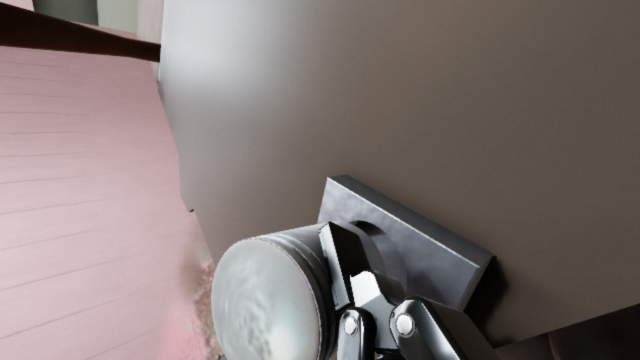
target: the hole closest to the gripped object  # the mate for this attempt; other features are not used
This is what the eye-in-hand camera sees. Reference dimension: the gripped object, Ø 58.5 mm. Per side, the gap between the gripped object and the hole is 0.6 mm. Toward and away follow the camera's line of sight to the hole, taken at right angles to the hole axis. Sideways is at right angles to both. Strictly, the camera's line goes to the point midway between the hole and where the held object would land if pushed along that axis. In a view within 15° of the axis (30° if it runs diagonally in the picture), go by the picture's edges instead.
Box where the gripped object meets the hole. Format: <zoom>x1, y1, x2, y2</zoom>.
<zoom>120, 60, 420, 360</zoom>
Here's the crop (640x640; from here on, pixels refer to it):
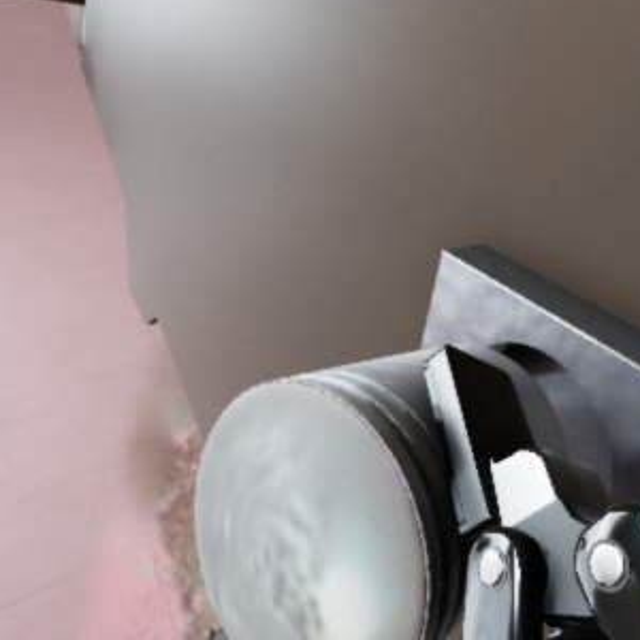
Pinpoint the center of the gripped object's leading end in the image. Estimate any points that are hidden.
(468,447)
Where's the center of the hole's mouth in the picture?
(523,438)
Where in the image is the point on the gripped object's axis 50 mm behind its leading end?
(355,508)
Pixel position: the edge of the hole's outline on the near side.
(593,403)
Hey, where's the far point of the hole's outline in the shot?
(467,465)
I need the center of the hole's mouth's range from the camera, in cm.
18.4 cm
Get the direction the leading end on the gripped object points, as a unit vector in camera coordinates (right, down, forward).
[0.54, 0.03, 0.84]
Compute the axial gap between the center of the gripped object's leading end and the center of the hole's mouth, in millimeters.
22.0 mm
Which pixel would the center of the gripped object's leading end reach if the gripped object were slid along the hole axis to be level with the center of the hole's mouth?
(516,423)
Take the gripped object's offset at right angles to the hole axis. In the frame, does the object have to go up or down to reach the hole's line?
It has to go down in the frame.
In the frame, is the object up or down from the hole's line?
It's up from the line in the frame.
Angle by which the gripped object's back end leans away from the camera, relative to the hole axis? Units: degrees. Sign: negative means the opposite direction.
-18
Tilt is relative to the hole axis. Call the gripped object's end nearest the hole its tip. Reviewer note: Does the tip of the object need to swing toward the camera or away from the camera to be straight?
The tip needs to swing 18° toward the camera.
